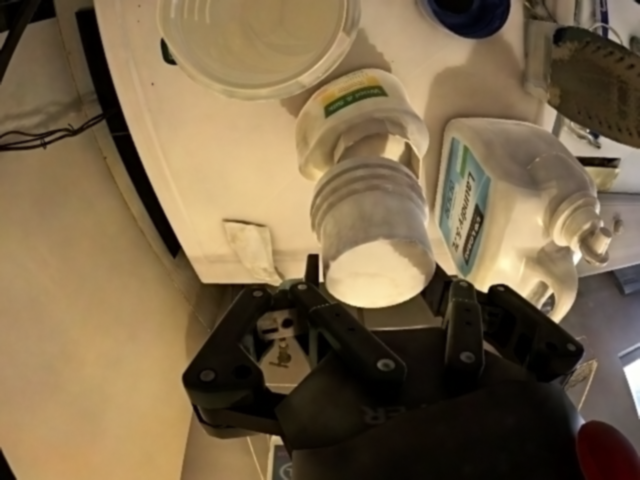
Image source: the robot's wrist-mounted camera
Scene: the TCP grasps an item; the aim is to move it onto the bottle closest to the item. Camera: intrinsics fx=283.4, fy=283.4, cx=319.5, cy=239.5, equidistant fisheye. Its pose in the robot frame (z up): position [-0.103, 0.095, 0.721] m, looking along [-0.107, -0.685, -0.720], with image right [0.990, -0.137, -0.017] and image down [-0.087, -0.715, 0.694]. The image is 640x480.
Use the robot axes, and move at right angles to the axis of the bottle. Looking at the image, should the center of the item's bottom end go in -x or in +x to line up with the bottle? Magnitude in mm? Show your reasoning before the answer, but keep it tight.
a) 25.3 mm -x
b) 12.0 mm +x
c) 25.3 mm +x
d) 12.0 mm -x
Move right ≈ 13.1 mm, along [0.98, 0.17, 0.00]
Move away from the camera ≈ -5.0 mm, along [0.17, -0.98, 0.00]
x: 13.1 × 0.98 + -5.0 × 0.17 = 12.0 mm
=> b

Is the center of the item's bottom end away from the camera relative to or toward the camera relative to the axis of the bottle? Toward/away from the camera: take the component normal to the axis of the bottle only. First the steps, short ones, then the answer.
Leading end at [367, 203], bottle at [379, 173]
Gap along the axis ≈ 26.2 mm
Pushed straight on, it lands at [363, 182]
Its miss has a component of 5.8 px away from the camera
Scale that way ≈ 1.15 px/mm
Offset = 5.8 / 1.15 = 5.0 mm
=> Away

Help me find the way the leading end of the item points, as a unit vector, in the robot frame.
[-0.01, 0.00, -1.00]

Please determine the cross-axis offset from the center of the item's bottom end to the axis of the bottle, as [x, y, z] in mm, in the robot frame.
[12.1, 7.2, 0.0]

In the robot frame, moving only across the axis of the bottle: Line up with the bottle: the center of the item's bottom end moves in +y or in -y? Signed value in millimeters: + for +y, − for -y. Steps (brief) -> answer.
Move right ≈ 13.1 mm, along [0.98, 0.17, 0.00]
Move away from the camera ≈ -5.0 mm, along [0.17, -0.98, 0.00]
y: 13.1 × 0.17 + -5.0 × -0.98 = 7.1 mm
=> +7.1

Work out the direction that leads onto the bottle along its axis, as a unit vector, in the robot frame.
[0.00, 0.00, -1.00]
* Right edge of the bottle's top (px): [422, 163]
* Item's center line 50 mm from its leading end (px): [377, 259]
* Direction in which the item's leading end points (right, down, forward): [0.01, -0.70, 0.72]
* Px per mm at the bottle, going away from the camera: 1.2
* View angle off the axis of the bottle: 32°
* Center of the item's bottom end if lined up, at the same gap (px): [385, 193]
